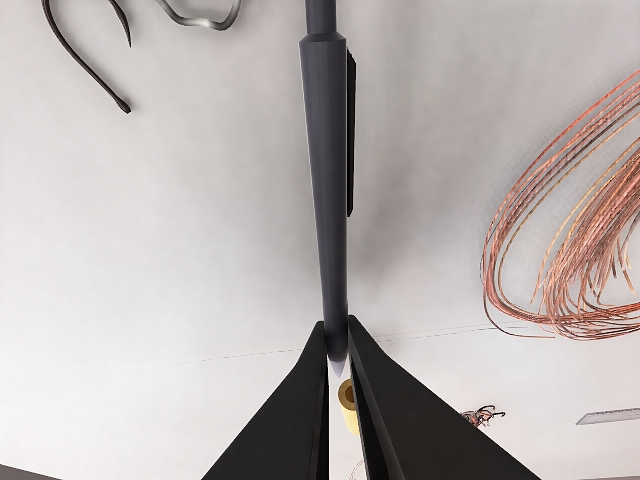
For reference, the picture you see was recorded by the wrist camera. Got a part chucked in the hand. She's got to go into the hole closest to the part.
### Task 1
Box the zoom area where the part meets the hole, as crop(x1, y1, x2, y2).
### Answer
crop(290, 330, 390, 430)
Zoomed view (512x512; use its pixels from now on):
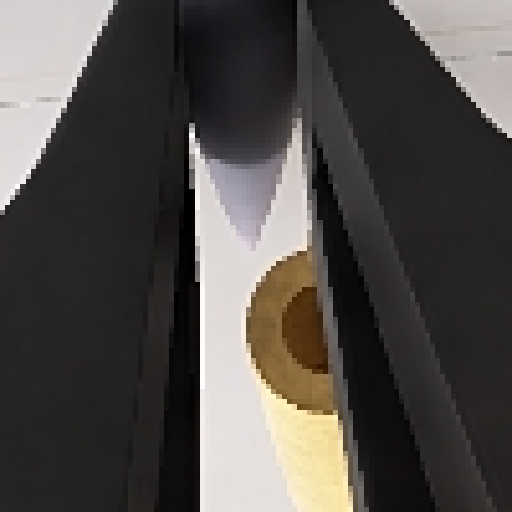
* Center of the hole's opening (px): (322, 327)
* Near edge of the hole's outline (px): (333, 372)
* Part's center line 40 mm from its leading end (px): (241, 14)
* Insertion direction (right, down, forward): [0.15, 0.75, 0.64]
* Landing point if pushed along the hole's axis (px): (265, 310)
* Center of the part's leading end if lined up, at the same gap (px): (310, 265)
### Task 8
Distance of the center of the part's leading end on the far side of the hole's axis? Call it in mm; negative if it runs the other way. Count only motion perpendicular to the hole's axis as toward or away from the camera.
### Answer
2.8
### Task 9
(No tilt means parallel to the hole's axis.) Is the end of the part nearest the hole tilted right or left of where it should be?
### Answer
left
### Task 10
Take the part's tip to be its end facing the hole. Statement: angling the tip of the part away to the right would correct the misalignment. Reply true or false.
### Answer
true
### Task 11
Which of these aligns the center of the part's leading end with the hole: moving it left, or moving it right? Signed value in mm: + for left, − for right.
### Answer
-5.2
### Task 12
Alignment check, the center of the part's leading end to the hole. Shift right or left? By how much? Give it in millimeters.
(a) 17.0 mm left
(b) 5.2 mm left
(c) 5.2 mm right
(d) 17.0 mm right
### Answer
c
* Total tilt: 5.5°
